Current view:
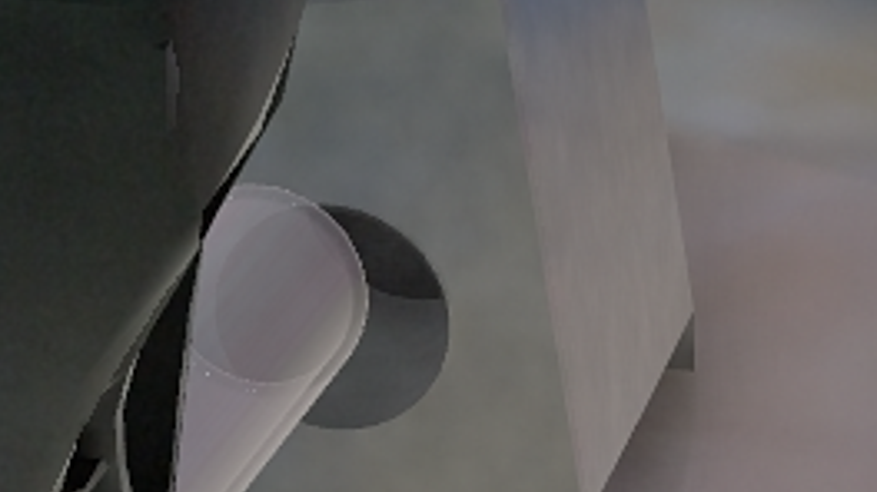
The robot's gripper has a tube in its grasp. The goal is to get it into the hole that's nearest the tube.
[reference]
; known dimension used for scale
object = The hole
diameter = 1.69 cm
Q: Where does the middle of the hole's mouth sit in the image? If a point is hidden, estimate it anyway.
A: (331, 318)

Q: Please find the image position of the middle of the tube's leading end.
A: (260, 289)

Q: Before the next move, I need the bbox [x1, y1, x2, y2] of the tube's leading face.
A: [153, 184, 368, 394]

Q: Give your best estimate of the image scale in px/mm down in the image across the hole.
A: 13.3

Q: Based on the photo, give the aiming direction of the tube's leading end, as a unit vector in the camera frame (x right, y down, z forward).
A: [0.19, -0.36, 0.91]

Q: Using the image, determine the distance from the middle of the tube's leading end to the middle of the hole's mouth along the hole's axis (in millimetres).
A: 8

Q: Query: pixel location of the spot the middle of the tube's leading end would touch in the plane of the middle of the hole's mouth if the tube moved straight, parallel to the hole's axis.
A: (288, 249)

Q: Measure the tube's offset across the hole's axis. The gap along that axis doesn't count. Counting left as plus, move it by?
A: -3 mm

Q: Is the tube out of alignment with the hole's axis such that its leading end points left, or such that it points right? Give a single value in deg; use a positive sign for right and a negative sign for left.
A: 0

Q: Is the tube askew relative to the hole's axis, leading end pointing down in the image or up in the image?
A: Down

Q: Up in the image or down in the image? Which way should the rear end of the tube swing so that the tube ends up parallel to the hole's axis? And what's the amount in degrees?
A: 3 degrees down

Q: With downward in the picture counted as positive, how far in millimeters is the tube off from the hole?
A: -5 mm

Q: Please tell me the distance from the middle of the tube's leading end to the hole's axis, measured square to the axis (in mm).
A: 6
